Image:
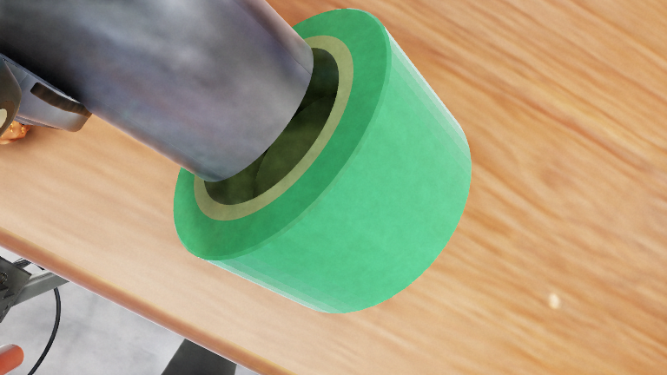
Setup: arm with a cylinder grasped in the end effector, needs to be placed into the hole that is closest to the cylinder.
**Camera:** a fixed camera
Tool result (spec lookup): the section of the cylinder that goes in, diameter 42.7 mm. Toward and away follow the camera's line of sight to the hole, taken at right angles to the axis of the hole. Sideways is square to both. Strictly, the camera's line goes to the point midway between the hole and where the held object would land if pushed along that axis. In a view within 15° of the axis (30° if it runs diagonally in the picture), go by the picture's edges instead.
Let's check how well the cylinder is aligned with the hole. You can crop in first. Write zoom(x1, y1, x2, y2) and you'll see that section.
zoom(110, 0, 480, 370)
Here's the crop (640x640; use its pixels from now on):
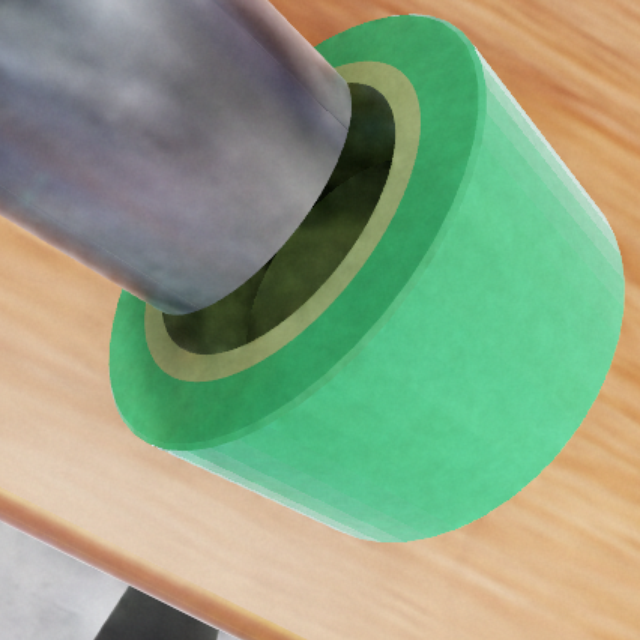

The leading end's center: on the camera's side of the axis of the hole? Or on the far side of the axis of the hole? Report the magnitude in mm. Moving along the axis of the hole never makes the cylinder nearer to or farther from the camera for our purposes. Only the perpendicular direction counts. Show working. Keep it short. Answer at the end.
Leading end at [241, 187], hole at [268, 211]
Gap along the axis ≈ 4.4 mm
Pushed straight in, it lands at [263, 204]
Its miss has a component of 8.4 px away from the camera
Scale that way ≈ 3.12 px/mm
Offset = 8.4 / 3.12 = 2.7 mm
=> far side, 2.7 mm

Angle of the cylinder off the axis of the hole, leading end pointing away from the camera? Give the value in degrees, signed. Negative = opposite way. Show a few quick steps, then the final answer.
Leading end at [241, 187]
30 mm back along its center line: [56, 40]
If it were straight, that would be at [57, 40]
The difference has a component of 1.3 px away from the camera
At about 1.55 px/mm, that's 1.3 / 1.55 = 0.8 mm
Its back end leans asin(0.8 / 30) = 2° that way, so its leading end points towards the camera
=> -2
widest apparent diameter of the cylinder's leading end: 296 px
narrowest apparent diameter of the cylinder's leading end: 120 px
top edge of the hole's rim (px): [367, 85]
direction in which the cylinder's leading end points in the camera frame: [0.63, 0.48, 0.61]
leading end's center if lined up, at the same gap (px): [246, 194]
